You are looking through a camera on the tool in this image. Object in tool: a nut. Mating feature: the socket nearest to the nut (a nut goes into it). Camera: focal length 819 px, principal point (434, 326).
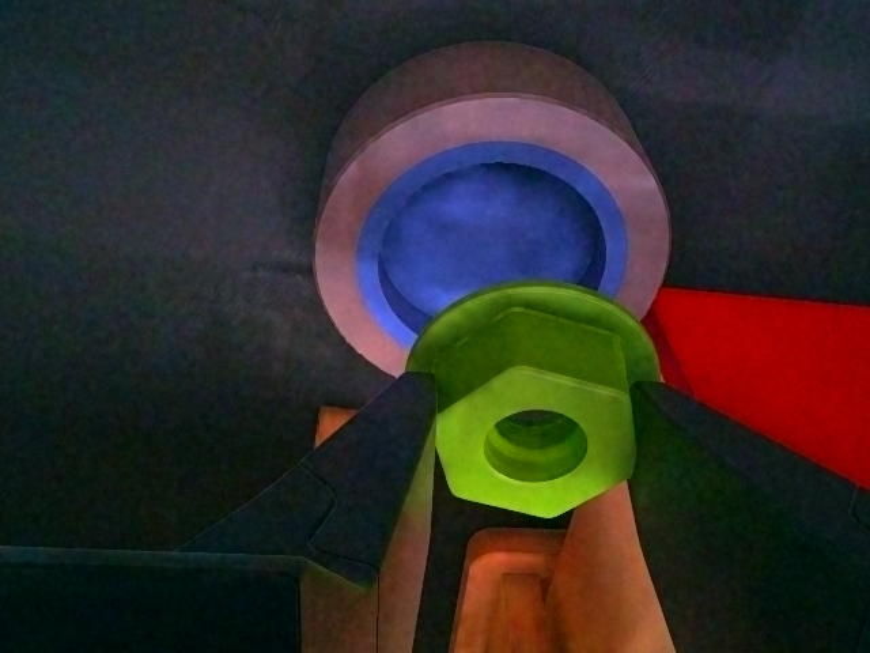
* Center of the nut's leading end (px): (530, 381)
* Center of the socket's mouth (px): (491, 266)
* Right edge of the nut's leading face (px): (658, 366)
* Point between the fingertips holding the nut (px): (513, 414)
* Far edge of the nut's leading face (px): (543, 466)
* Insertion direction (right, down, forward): [-0.03, -0.61, 0.79]
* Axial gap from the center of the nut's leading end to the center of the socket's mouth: 23.8 mm
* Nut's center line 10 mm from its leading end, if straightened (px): (539, 433)
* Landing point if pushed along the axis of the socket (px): (512, 282)
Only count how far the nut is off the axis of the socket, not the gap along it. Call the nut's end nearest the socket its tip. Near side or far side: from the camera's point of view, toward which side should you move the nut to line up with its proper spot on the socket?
Near side
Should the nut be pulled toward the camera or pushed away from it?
pulled
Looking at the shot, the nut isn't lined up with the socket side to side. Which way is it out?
Right
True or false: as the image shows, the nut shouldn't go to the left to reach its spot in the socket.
False
